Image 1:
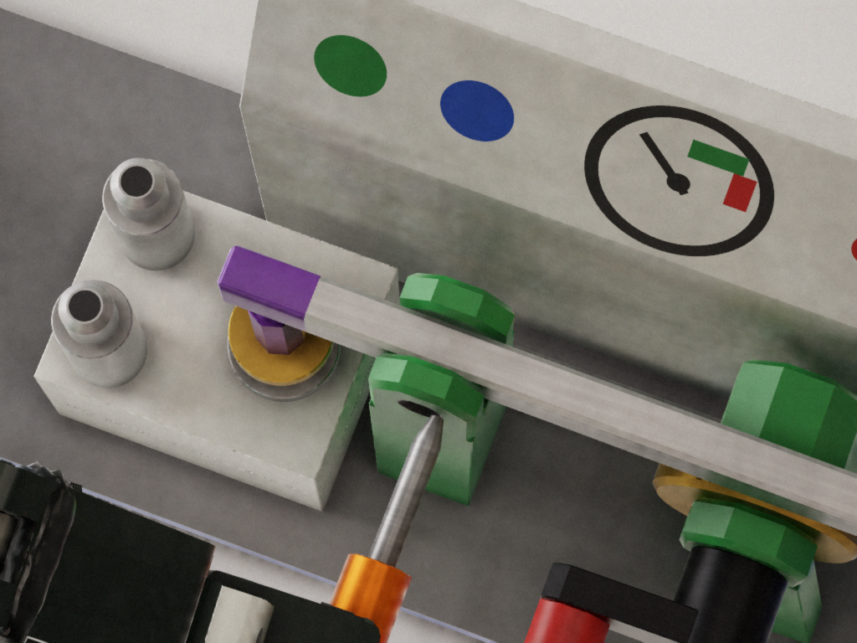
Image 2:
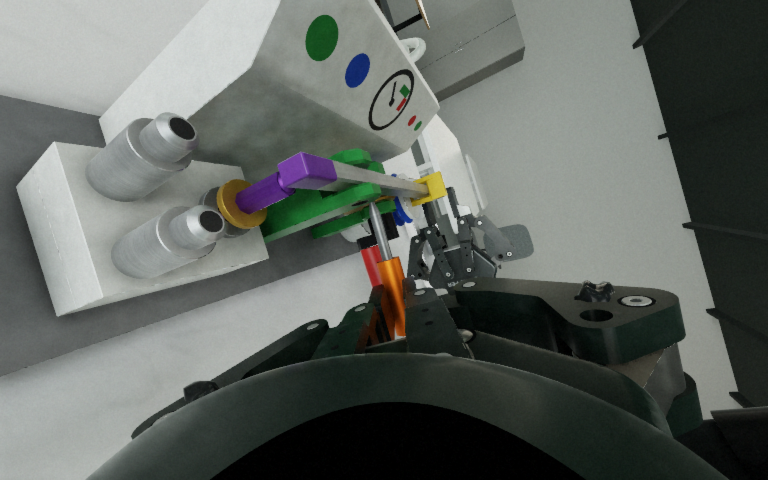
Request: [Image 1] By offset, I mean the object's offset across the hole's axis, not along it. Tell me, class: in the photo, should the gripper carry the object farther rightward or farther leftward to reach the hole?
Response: It should carry it farther leftward.
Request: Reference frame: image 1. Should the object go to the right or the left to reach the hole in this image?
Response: The left
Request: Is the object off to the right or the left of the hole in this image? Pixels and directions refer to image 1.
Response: The right
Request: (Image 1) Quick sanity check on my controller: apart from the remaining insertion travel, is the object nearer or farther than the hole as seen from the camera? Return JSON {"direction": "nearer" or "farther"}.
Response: {"direction": "nearer"}
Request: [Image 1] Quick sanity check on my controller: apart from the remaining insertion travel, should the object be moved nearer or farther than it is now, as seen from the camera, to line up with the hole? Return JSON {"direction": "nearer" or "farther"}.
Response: {"direction": "farther"}
